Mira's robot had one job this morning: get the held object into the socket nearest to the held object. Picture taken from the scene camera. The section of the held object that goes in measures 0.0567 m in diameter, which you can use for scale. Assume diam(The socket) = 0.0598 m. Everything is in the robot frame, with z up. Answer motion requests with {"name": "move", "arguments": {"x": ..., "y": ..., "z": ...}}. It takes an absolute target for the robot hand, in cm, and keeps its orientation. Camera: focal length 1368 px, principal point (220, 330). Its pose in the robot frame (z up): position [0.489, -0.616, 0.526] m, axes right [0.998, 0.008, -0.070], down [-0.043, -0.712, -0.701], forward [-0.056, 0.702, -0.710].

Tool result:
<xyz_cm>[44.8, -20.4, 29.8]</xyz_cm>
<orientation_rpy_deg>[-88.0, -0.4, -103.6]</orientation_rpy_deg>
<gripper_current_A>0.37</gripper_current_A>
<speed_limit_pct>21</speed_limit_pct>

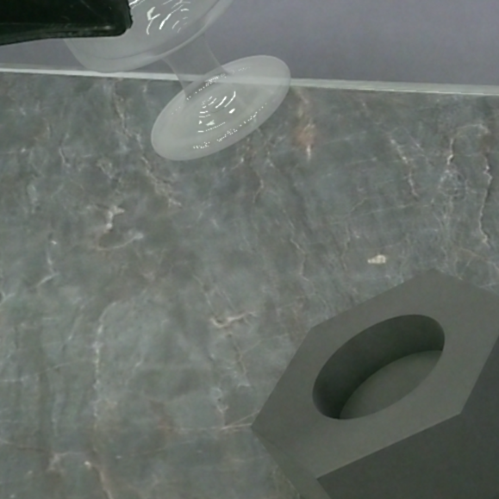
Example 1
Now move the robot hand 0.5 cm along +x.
{"name": "move", "arguments": {"x": 45.3, "y": -20.4, "z": 29.8}}
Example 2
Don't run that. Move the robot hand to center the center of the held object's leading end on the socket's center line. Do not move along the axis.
{"name": "move", "arguments": {"x": 44.5, "y": -21.0, "z": 29.8}}
